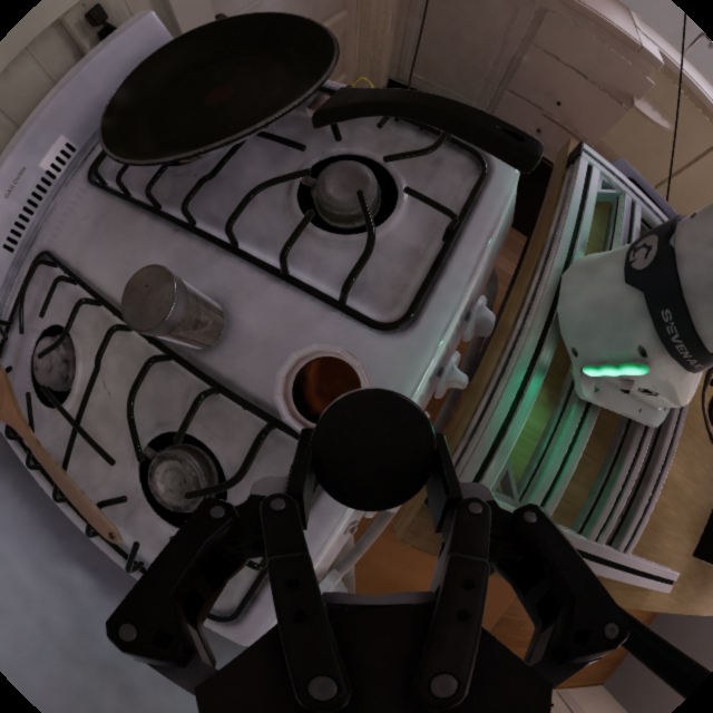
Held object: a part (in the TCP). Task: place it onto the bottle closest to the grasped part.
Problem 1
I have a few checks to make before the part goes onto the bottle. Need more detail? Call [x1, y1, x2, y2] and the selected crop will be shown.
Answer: [200, 280, 520, 600]
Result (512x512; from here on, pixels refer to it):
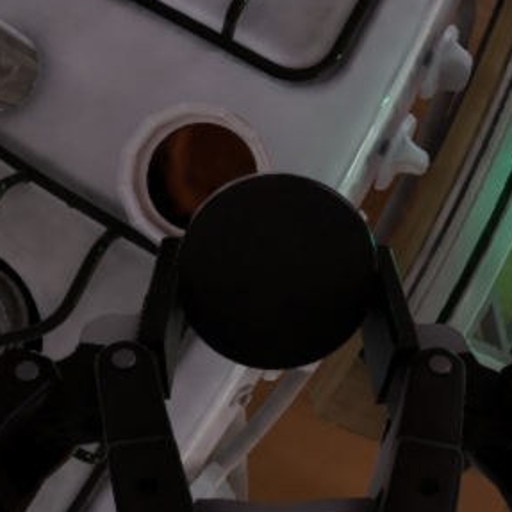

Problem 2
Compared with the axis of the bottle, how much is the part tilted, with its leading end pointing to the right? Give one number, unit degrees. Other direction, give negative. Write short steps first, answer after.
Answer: Leading end at (272, 262)
10 mm back along its center line: (275, 269)
If it were straight, that would be at (275, 269)
The difference has a component of 0.6 px to the right
At about 3.95 px/mm, that's 0.6 / 3.95 = 0.2 mm
Its tail end leans asin(0.2 / 10) = 1° that way, so its leading end points to the left
So: -1

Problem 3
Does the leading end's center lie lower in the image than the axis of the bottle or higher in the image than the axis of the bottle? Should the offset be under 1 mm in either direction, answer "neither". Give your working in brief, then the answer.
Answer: Leading end at (272, 262), bottle at (192, 179)
Gap along the axis ≈ 5.7 mm
Pushed straight on, it lands at (271, 259)
Its miss has a component of 80.1 px toward the bottom of the picture
Scale that way ≈ 3.52 px/mm
Offset = 80.1 / 3.52 = 22.8 mm
So: Lower

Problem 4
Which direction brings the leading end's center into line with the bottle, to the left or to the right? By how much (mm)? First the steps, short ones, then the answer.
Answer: Leading end at (272, 262), bottle at (192, 179)
Gap along the axis ≈ 5.7 mm
Pushed straight on, it lands at (271, 259)
Its miss has a component of 78.8 px to the right
Scale that way ≈ 3.57 px/mm
Offset = 78.8 / 3.57 = 22.1 mm
So: Left, 22.1 mm
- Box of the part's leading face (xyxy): [180, 171, 362, 348]
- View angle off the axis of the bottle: 5°
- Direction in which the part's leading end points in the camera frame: [-0.04, 0.08, 1.00]
